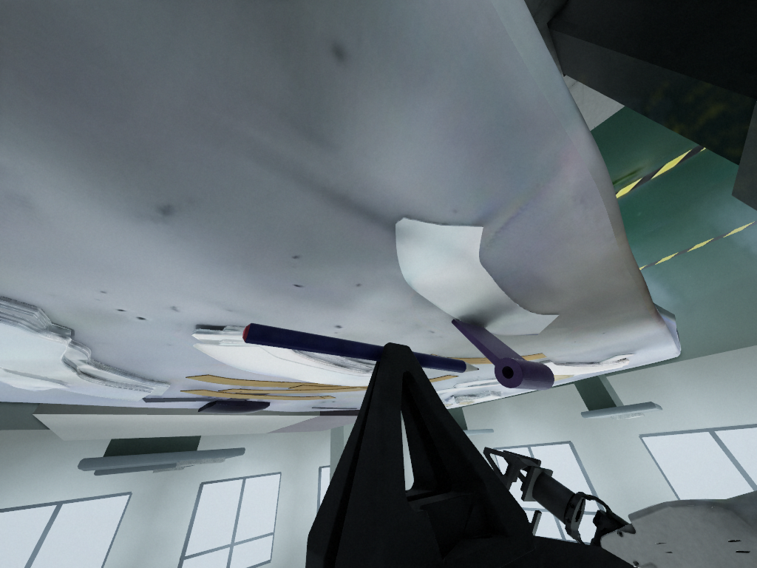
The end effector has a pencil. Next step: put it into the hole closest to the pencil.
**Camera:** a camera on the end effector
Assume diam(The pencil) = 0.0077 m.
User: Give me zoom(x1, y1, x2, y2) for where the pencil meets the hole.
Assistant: zoom(430, 320, 540, 430)
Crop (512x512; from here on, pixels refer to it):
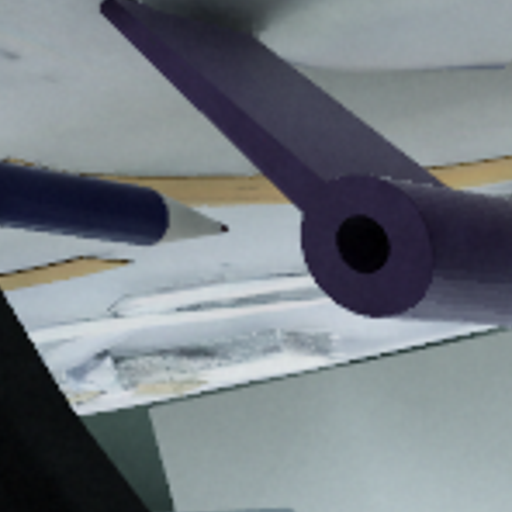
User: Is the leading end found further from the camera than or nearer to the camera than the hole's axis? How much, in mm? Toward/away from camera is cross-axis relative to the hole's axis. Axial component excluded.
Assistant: 2 mm nearer
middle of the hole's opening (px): (362, 244)
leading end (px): (228, 229)
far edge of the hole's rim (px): (335, 241)
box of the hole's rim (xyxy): [336, 215, 389, 273]
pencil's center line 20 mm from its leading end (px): (133, 214)
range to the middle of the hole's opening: 21.0 cm
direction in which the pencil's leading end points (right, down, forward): [0.84, 0.27, 0.48]
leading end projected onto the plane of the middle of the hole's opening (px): (376, 246)
